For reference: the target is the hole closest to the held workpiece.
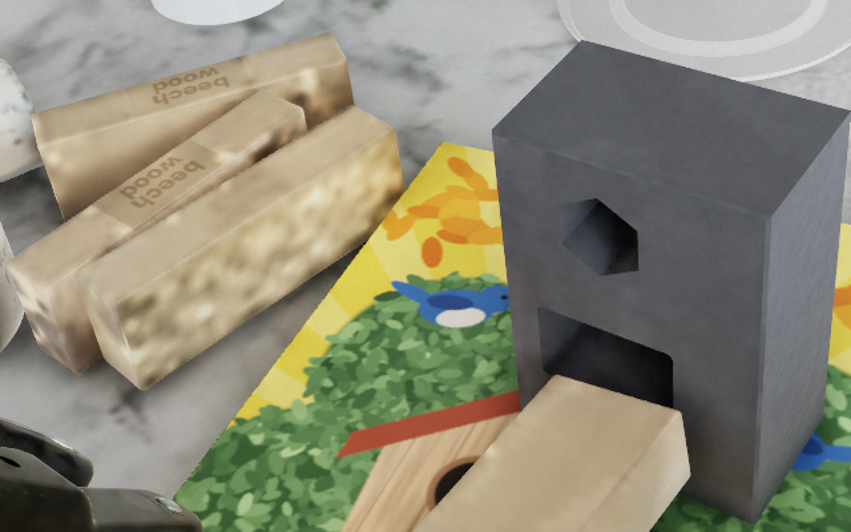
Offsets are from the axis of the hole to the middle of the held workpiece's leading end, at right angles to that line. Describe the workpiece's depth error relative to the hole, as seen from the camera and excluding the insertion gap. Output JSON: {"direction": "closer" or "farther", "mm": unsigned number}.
{"direction": "farther", "mm": 4.3}

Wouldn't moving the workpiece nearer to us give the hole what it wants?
Yes

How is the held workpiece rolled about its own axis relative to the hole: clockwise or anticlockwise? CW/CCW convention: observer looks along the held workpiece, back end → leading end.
anticlockwise

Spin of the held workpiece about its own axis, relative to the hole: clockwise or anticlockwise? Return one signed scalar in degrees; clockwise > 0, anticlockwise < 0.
-8

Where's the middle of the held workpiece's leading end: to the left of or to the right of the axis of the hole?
right

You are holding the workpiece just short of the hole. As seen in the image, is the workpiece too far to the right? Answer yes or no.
Yes

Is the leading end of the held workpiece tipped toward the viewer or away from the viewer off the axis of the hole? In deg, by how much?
away, 1 degree

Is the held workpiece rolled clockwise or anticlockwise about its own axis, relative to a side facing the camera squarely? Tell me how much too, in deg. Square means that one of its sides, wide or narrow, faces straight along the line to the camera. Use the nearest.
anticlockwise, 33 degrees
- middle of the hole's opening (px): (604, 364)
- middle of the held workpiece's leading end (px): (623, 423)
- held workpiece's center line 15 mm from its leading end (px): (576, 481)
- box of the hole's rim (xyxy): [536, 305, 673, 423]
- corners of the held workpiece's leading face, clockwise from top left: (554, 371), (683, 409), (693, 475), (568, 435)
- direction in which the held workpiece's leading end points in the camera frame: [0.58, -0.57, 0.58]
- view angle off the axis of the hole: 53 degrees
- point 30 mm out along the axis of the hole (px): (510, 484)
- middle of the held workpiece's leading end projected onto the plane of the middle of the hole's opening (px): (635, 406)
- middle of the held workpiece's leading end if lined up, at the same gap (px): (592, 380)
